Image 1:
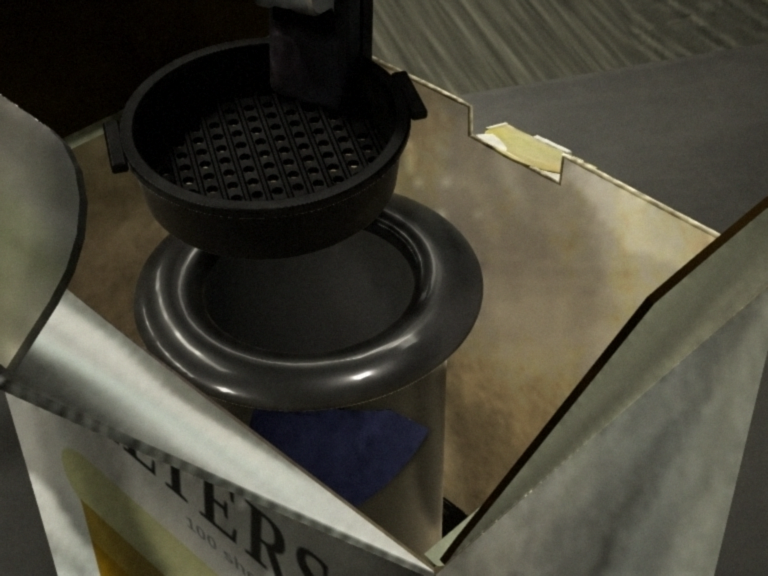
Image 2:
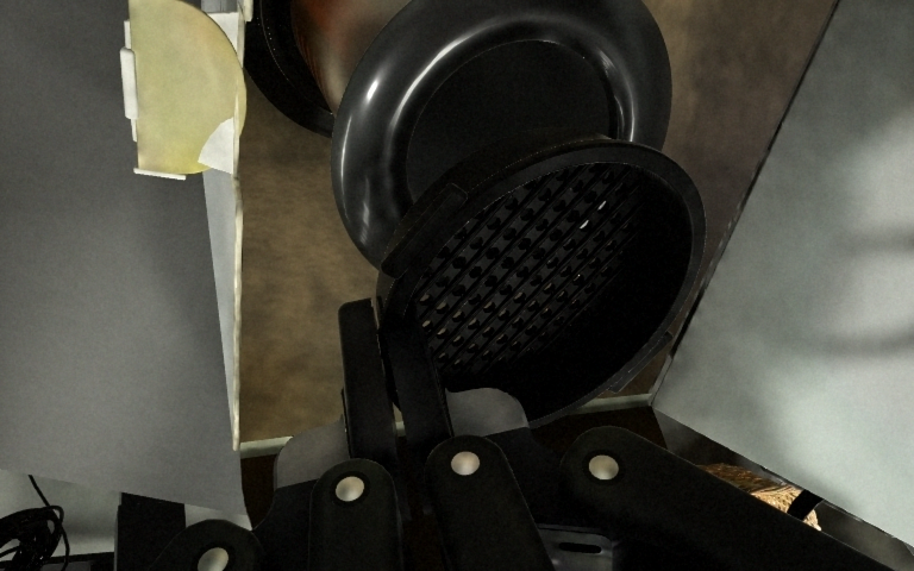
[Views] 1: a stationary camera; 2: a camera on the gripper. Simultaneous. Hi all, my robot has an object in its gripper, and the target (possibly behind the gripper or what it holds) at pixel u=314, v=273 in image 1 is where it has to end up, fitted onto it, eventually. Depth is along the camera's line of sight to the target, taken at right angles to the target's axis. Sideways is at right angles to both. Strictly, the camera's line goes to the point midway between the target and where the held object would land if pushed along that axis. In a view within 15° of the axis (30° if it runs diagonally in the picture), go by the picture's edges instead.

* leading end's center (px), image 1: (269, 174)
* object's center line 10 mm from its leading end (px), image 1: (266, 139)
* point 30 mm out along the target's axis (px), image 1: (307, 169)
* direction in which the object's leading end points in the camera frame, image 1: [0.03, 0.76, 0.65]
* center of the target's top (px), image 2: (516, 153)
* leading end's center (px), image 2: (515, 265)
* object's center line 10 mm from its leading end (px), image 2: (536, 292)
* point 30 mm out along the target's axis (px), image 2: (581, 219)
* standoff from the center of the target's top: 18.0 mm
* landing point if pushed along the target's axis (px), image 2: (484, 223)
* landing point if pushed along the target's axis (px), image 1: (275, 234)

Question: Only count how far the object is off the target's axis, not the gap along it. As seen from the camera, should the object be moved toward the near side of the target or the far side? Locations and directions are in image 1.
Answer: near

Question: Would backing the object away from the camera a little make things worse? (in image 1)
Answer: Yes
